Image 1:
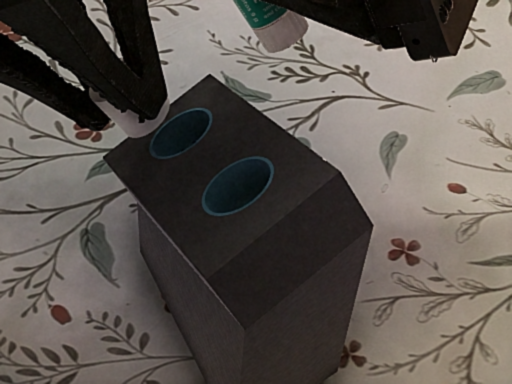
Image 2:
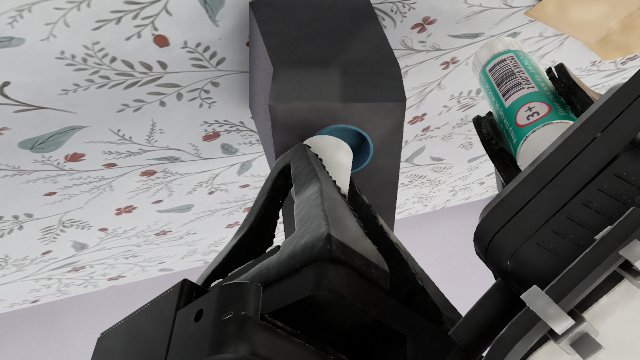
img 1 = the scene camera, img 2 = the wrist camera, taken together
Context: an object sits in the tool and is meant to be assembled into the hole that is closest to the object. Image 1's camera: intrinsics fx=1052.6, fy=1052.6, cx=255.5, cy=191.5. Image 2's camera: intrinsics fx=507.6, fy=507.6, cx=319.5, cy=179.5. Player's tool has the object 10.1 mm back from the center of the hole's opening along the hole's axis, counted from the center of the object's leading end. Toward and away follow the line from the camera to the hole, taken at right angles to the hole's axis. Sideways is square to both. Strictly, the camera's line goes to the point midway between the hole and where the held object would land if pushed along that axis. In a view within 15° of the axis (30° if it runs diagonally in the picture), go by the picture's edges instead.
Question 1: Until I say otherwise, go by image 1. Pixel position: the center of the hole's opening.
[180, 132]

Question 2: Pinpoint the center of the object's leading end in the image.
[146, 115]

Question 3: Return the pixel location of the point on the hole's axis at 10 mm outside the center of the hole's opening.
[165, 112]

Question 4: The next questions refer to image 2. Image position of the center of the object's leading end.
[326, 153]

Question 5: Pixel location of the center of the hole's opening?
[340, 150]

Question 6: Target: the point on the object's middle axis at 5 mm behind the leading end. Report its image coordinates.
[324, 163]

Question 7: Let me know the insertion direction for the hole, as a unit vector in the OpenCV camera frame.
[0.02, -0.68, 0.73]

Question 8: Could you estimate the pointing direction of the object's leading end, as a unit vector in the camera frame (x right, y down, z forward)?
[0.14, -0.76, 0.63]

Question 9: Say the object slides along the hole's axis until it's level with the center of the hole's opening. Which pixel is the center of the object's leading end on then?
[326, 137]

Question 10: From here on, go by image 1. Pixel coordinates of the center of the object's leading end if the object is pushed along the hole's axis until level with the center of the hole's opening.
[161, 135]

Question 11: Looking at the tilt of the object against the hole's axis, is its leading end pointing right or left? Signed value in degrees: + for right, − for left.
6

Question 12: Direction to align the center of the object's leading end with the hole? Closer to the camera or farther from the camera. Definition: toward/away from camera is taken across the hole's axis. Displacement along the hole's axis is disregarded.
closer

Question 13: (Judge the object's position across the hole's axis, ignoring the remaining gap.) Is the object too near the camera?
No

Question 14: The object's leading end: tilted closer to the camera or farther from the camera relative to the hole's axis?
farther

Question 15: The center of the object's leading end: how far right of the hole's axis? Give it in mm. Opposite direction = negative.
-6.1

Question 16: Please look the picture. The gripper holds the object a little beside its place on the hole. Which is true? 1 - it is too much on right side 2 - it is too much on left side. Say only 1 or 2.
2
